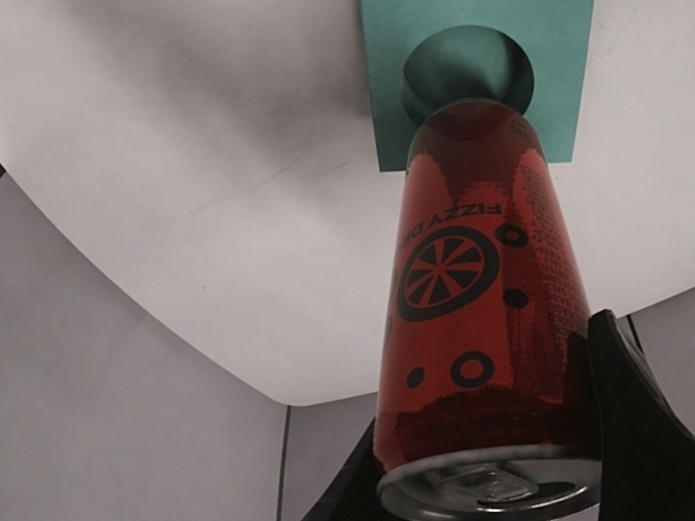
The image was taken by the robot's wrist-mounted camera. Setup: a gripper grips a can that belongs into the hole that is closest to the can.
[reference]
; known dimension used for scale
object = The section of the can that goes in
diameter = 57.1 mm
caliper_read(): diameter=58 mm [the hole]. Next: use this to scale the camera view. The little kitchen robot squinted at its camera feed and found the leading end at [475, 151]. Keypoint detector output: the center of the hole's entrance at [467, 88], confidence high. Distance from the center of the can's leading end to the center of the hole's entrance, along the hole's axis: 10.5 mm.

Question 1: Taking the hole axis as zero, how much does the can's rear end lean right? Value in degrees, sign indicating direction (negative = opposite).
-3

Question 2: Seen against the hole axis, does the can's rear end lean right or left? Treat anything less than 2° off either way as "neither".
left

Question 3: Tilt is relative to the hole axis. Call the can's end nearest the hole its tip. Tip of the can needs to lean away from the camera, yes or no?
No

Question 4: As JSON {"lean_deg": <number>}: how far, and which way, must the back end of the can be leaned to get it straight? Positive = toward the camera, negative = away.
{"lean_deg": -5}

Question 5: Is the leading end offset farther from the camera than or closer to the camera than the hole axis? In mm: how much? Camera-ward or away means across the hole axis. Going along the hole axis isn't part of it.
25.7 mm farther

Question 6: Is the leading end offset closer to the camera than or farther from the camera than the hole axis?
farther

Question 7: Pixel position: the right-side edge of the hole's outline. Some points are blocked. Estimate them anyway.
[534, 78]

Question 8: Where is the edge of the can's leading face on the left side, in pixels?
[416, 160]

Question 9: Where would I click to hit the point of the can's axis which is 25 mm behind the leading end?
[477, 183]

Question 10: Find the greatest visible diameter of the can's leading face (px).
120

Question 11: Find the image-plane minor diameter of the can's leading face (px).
103

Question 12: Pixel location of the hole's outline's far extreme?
[476, 143]

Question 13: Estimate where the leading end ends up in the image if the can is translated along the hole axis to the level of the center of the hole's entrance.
[472, 138]

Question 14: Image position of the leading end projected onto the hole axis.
[469, 100]
